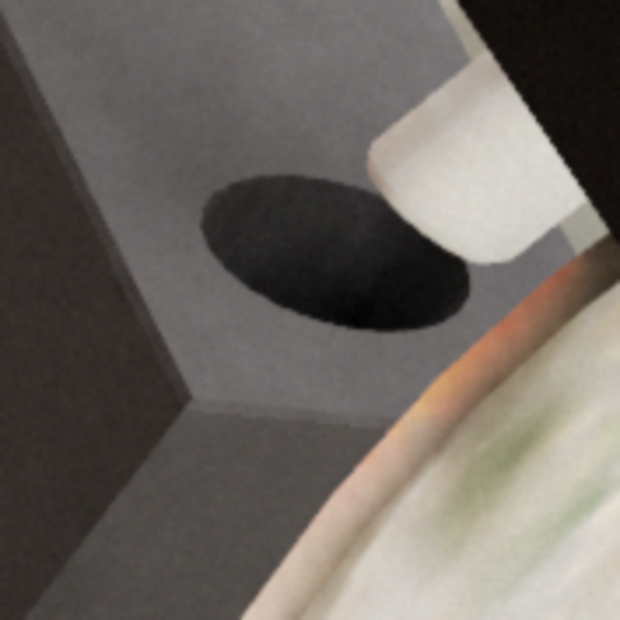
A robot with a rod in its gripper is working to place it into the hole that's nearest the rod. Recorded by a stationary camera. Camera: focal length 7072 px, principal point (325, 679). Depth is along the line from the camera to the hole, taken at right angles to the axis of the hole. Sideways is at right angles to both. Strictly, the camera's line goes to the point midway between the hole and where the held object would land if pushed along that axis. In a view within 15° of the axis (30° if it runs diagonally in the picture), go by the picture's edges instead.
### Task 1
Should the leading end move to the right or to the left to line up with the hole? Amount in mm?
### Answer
2.4 mm left
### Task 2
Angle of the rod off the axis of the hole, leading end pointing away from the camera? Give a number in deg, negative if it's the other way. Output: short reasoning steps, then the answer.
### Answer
If it were straight, the rod would be seen about 59° from end-on
It's seen about 74° from end-on
Its rear end leans 74 - 59 = 15° further from the camera, so its leading end points nearer to the camera
Final answer: -15
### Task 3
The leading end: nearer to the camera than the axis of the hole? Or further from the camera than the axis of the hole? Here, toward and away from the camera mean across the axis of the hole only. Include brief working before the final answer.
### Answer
Leading end at (431, 210), hole at (337, 253)
Gap along the axis ≈ 6.6 mm
Pushed straight in, it lands at (361, 300)
Its miss has a component of 22.5 px nearer to the camera
Scale that way ≈ 10.57 px/mm
Offset = 22.5 / 10.57 = 2.1 mm
Final answer: Nearer
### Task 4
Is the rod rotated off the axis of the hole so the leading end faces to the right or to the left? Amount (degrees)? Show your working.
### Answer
Leading end at (431, 210)
10 mm back along its center line: (583, 89)
If it were straight, that would be at (538, 72)
The difference has a component of 47.1 px to the right
At about 20.39 px/mm, that's 47.1 / 20.39 = 2.3 mm
Its rear end leans asin(2.3 / 10) = 13° that way, so its leading end points to the left
Final answer: 13° left
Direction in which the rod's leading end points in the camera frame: [-0.75, 0.58, 0.33]
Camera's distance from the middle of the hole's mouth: 35.8 cm
